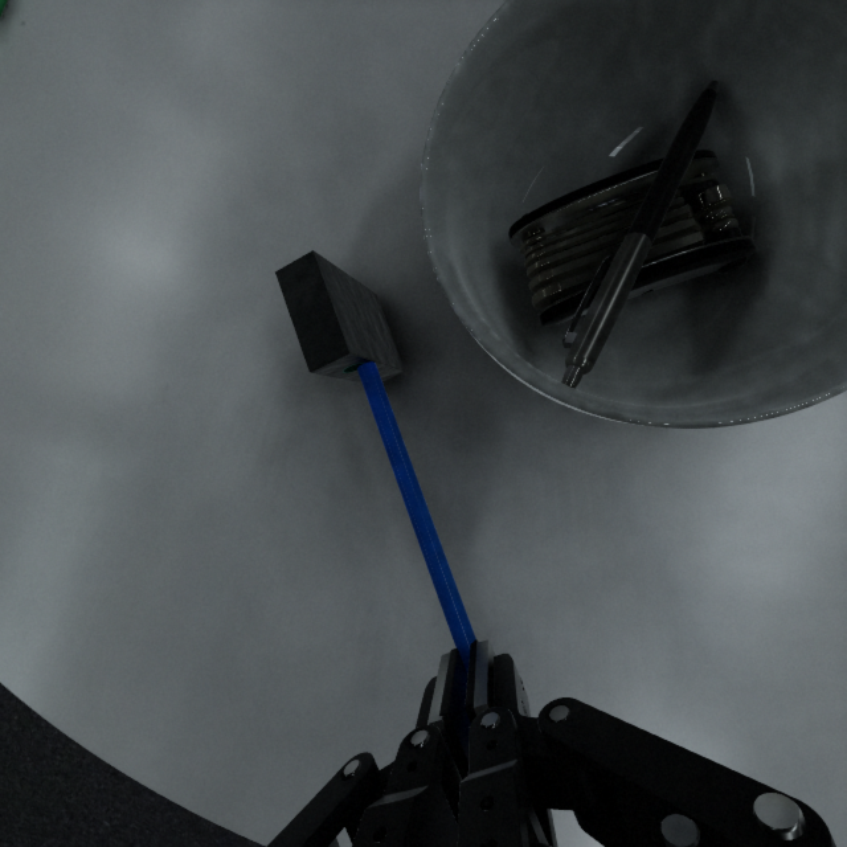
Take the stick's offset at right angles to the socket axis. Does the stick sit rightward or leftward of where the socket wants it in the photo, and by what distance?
Rightward, 4.9 mm
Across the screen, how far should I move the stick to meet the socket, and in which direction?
4.9 mm to the left
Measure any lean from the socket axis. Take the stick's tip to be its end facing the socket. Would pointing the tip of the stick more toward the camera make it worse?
No
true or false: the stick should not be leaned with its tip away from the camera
true
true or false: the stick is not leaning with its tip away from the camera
false
